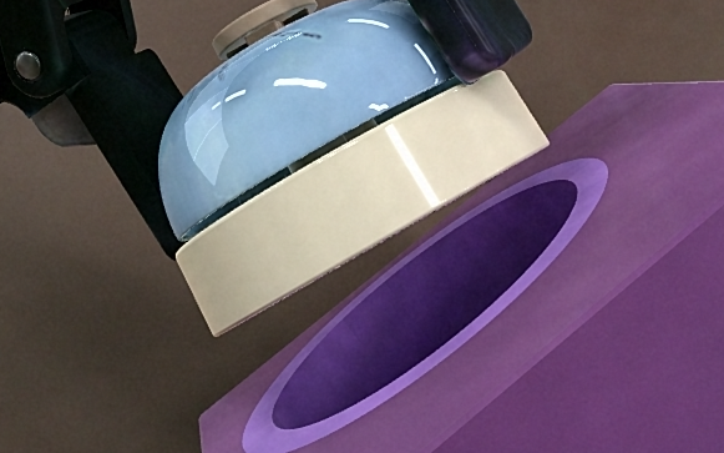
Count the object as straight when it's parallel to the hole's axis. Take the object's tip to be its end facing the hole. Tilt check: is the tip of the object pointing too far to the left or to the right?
left
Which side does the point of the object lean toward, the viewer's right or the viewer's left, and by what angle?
The viewer's left, 8°
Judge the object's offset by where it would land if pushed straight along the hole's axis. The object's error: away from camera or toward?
Toward the camera.
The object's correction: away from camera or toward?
Away from the camera.
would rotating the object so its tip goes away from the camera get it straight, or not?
yes
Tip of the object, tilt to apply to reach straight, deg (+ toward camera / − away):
-10°
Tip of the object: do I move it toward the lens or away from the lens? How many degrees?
Away from the lens, 10°
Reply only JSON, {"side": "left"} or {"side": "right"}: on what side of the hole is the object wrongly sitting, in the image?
{"side": "right"}
